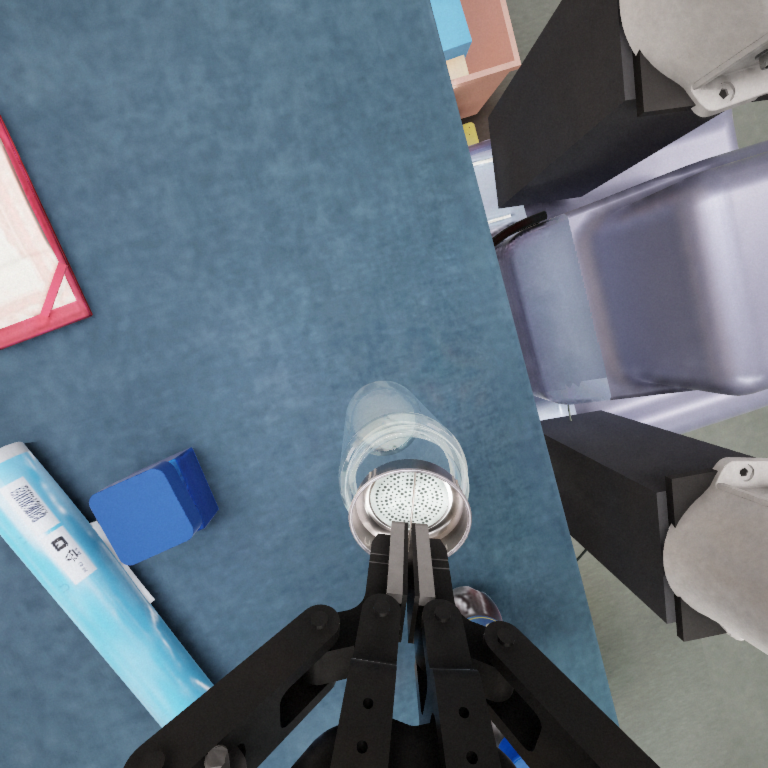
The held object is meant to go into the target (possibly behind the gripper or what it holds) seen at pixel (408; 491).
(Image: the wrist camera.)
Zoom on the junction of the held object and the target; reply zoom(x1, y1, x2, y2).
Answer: zoom(310, 370, 530, 590)
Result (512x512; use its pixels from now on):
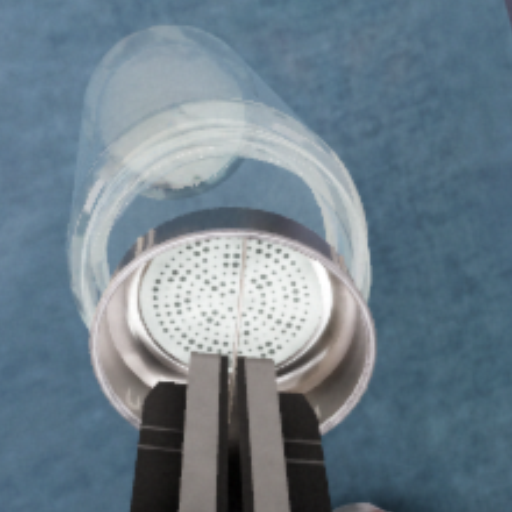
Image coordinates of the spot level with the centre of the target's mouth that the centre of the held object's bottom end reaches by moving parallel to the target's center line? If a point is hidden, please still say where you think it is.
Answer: [224, 283]
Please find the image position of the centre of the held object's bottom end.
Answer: [230, 299]
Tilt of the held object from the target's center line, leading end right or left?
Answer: Right
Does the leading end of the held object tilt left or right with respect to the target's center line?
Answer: Right
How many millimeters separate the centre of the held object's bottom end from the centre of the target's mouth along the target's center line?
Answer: 9 mm
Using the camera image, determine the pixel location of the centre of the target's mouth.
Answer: [229, 283]
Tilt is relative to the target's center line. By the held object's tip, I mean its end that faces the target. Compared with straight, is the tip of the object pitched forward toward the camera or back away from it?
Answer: The tip is pitched forward toward the camera.
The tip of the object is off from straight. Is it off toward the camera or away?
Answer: toward
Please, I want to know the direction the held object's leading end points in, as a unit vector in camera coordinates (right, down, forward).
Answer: [0.04, -0.39, 0.92]
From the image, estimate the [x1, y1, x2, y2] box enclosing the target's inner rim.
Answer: [101, 157, 354, 405]
